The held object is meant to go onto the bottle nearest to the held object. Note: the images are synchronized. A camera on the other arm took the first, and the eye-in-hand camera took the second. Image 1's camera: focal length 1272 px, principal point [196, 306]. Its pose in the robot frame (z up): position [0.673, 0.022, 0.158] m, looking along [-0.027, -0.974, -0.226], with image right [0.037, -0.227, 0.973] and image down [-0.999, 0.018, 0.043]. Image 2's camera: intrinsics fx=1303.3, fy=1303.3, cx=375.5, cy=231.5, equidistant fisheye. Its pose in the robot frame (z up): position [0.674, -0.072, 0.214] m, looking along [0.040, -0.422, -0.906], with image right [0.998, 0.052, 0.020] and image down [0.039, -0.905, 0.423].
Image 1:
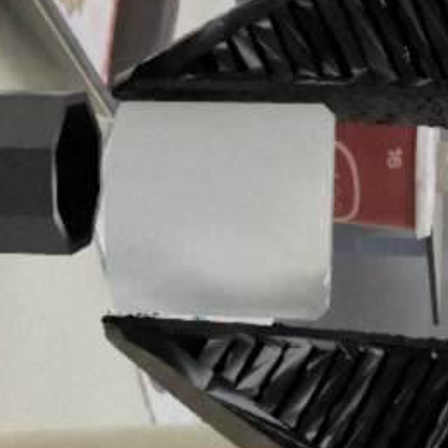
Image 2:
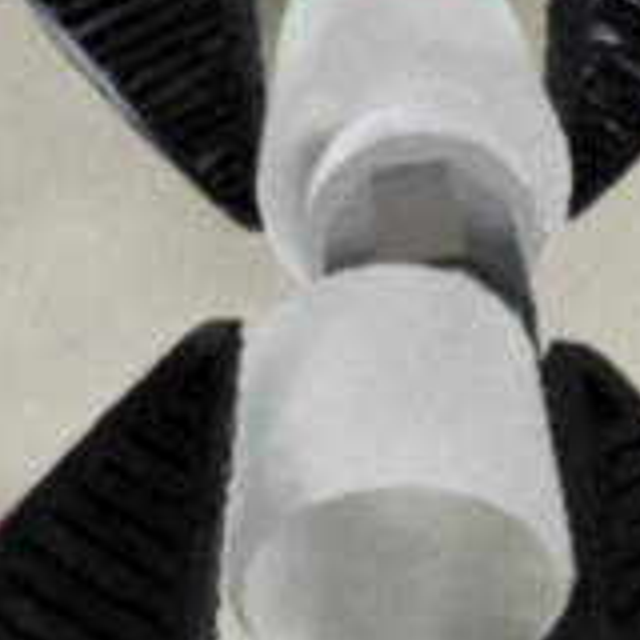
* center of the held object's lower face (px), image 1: [124, 208]
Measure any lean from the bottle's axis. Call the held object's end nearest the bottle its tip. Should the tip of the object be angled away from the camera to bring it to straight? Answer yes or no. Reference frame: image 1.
yes
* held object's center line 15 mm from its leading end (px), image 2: [395, 499]
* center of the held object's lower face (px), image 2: [390, 387]
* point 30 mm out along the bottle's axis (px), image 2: [456, 550]
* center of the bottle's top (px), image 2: [434, 353]
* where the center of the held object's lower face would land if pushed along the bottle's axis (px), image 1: [77, 207]
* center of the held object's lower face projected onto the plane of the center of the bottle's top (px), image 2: [388, 353]
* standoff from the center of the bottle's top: 6.2 mm
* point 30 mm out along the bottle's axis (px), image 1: [310, 177]
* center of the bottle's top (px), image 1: [78, 172]
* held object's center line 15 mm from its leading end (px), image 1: [241, 211]
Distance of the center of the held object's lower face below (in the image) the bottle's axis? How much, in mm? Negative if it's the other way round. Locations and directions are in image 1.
4.4
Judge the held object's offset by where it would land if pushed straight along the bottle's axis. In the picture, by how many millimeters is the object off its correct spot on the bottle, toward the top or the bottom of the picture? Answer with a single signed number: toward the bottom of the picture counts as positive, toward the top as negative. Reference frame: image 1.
+4.4 mm
